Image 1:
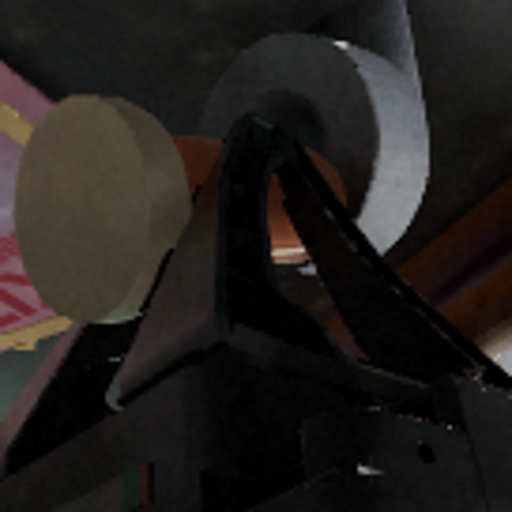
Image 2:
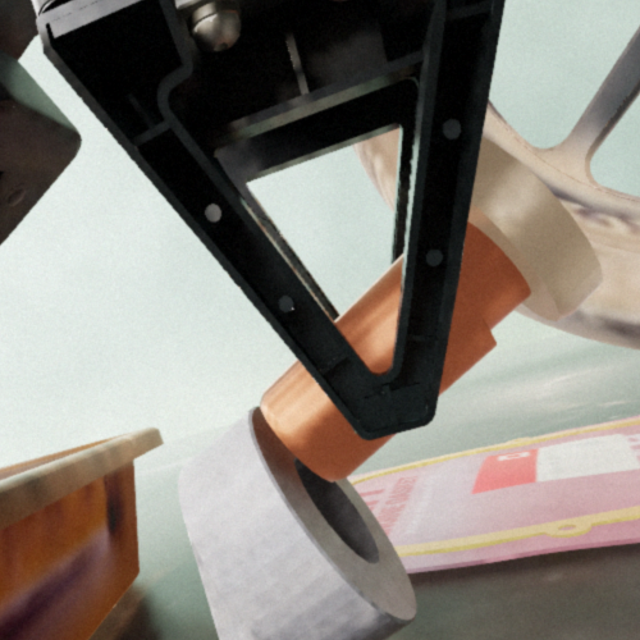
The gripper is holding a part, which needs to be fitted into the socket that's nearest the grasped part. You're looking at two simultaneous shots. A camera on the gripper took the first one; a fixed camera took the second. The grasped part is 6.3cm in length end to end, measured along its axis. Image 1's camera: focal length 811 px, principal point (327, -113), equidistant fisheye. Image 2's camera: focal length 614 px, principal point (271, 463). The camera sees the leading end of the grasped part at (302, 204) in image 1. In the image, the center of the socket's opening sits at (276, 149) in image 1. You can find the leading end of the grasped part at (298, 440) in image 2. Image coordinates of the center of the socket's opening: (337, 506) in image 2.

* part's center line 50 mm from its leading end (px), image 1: (127, 200)
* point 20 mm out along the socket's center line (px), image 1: (215, 138)
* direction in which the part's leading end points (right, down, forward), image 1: [0.59, 0.30, 0.75]
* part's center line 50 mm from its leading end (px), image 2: (481, 270)
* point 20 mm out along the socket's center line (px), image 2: (409, 454)
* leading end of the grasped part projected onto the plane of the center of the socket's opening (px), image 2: (286, 450)
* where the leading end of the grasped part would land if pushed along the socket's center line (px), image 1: (312, 205)
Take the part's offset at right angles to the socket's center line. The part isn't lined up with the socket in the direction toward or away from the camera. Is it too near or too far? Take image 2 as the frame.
Too near
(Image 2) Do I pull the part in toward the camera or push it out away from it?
Push it out away from the camera, 5.9 mm.
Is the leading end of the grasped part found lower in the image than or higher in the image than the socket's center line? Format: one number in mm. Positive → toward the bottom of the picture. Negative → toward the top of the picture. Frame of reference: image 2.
-17.0
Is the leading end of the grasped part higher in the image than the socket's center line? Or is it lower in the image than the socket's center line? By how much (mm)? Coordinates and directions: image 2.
higher, 17.0 mm
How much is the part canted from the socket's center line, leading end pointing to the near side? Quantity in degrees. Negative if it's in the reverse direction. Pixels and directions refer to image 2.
-1
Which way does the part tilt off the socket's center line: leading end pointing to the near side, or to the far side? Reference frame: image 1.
far side
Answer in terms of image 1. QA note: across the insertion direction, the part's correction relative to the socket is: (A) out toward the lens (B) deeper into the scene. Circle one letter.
B
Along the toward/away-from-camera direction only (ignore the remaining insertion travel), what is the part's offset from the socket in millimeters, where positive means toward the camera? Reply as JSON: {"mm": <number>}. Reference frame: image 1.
{"mm": 13.4}
